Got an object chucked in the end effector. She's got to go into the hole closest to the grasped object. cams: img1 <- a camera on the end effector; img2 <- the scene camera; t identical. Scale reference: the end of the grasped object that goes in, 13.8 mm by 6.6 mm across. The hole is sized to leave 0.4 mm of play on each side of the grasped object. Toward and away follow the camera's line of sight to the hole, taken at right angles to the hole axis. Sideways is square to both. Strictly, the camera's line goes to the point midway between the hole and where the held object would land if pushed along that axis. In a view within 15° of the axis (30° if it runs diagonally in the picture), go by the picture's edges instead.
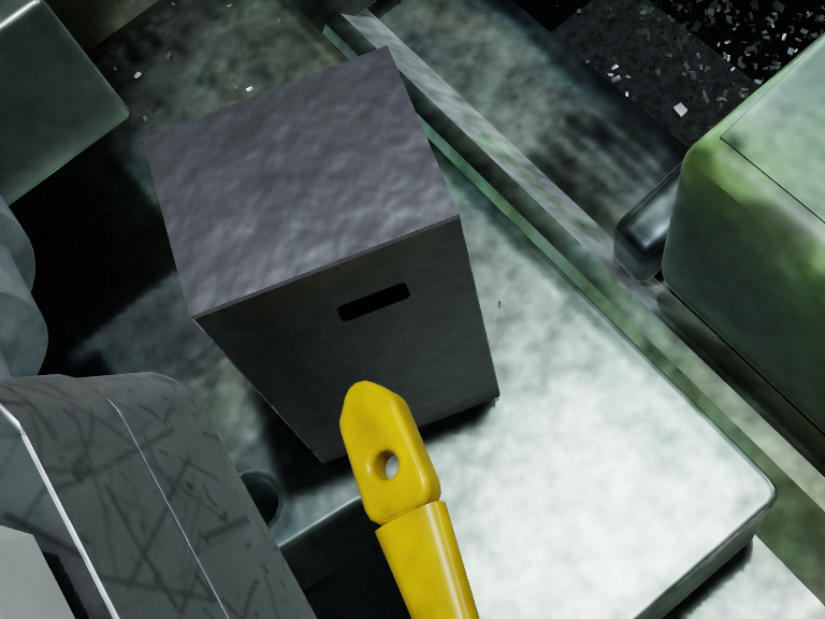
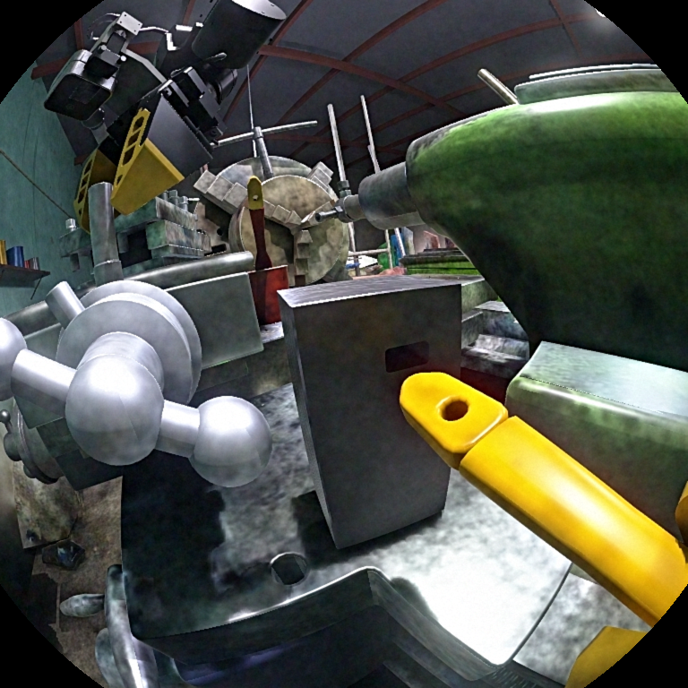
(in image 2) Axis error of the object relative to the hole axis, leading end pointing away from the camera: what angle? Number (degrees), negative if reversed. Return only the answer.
-1
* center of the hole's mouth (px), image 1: (373, 302)
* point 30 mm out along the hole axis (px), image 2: (477, 400)
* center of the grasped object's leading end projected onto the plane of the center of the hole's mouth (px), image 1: (339, 318)

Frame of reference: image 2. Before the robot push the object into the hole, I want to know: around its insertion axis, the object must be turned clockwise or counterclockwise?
Clockwise

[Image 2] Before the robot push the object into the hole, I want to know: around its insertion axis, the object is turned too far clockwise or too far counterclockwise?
Too far counterclockwise

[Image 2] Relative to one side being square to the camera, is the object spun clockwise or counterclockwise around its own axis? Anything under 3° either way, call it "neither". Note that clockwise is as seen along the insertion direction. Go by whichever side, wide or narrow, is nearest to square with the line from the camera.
clockwise

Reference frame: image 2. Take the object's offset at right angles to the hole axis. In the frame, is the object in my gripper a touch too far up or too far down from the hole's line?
down

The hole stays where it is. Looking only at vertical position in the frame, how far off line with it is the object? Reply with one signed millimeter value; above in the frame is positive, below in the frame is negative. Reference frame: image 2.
-6 mm
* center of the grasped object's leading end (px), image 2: (411, 386)
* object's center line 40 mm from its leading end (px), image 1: (434, 586)
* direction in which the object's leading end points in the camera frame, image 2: [-0.31, -0.27, 0.91]
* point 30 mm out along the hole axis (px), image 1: (423, 440)
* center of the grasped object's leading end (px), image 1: (362, 384)
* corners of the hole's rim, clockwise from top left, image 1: (334, 308), (405, 281), (411, 297), (343, 322)

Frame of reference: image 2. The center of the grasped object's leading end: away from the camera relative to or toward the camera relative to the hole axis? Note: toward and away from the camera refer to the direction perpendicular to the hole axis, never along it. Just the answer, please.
toward
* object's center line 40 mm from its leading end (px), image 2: (546, 489)
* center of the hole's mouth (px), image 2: (407, 356)
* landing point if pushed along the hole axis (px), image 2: (385, 365)
